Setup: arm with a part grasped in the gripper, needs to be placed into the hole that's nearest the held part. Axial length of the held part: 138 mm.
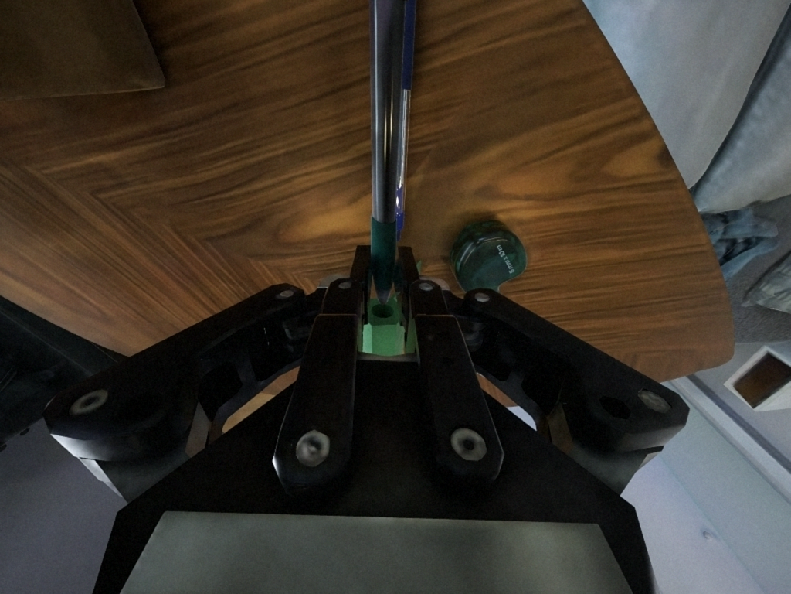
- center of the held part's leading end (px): (382, 303)
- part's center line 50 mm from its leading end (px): (384, 220)
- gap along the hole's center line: 10 mm
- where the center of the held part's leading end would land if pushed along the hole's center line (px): (382, 316)
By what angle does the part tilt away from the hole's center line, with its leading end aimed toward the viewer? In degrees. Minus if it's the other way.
-7
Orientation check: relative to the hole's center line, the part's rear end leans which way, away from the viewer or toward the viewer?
toward
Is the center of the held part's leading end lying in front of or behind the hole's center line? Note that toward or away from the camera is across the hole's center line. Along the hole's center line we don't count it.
in front
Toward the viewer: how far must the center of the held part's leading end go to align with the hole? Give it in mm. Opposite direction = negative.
-5
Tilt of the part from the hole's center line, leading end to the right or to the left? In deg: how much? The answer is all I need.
left, 1°
